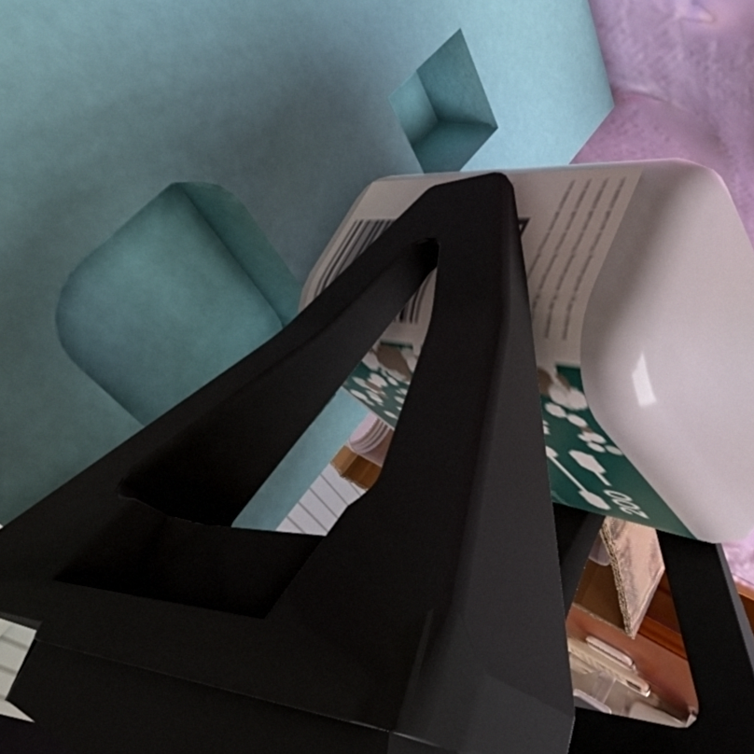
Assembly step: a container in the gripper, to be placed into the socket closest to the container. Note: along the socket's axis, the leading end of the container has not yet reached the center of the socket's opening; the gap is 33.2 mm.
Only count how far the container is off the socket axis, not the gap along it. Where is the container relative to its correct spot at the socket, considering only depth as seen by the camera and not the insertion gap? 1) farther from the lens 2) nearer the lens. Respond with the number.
1
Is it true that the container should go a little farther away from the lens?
No
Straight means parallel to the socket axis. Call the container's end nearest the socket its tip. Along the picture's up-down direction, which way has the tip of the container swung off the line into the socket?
Downward
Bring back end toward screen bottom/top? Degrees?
Toward screen bottom, 7.8°
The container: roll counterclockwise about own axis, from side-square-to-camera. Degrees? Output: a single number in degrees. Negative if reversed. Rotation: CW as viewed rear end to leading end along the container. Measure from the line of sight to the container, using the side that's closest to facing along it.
-28.6
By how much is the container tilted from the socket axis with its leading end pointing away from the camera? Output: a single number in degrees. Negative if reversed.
4.6
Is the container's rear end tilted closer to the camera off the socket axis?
Yes
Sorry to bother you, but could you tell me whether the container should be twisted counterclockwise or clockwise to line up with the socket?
Clockwise
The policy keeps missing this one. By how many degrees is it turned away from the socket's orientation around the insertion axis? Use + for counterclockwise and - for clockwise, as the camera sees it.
9.1°
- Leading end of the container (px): (434, 334)
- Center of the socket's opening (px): (223, 346)
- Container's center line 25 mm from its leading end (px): (535, 346)
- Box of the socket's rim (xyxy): [54, 182, 342, 489]
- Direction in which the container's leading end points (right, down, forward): [-0.79, -0.06, 0.62]
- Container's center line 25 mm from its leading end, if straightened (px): (536, 367)
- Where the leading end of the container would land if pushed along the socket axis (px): (324, 299)
